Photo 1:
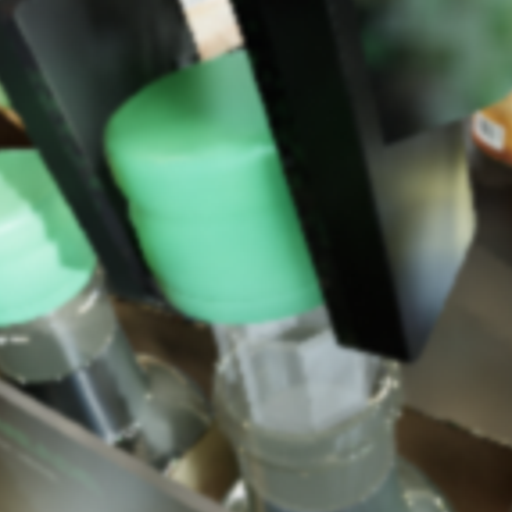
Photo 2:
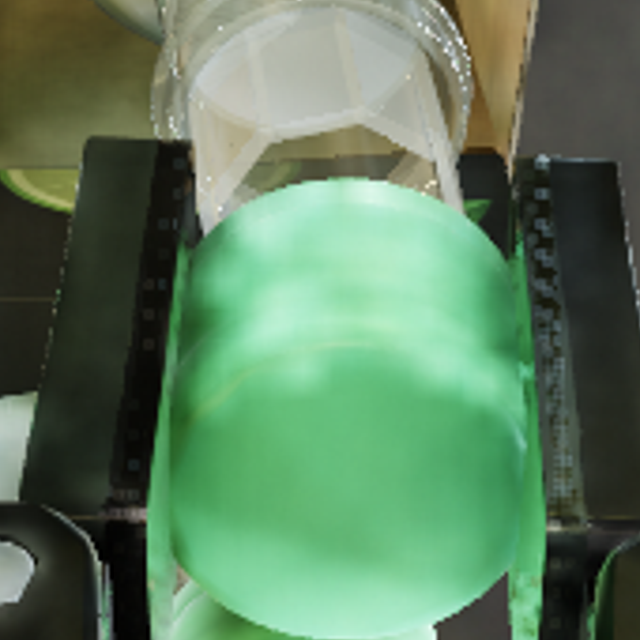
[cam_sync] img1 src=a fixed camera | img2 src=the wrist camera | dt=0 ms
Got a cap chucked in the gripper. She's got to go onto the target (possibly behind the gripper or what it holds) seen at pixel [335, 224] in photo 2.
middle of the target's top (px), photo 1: [290, 291]
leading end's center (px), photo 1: [268, 248]
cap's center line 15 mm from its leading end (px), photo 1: [234, 127]
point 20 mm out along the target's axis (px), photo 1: [267, 149]
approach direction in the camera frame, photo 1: [0.16, 0.76, 0.63]
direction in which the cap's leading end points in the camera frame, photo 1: [0.24, 0.79, 0.56]
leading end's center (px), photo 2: [345, 327]
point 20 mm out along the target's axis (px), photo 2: [366, 395]
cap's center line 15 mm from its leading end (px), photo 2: [346, 464]
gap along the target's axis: 8.8 mm
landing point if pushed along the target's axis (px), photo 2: [333, 255]
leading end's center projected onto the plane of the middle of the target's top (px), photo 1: [278, 305]

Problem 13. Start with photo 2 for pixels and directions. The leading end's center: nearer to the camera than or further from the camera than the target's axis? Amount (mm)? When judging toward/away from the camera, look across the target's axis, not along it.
further, 2.7 mm

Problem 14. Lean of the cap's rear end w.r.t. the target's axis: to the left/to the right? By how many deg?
left, 6°

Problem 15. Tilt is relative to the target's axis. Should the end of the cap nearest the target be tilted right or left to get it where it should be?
left

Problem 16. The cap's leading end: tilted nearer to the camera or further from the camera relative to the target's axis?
further

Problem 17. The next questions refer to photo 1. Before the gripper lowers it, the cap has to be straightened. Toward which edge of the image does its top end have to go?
Right

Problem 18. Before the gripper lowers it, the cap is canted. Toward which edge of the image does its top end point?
Left
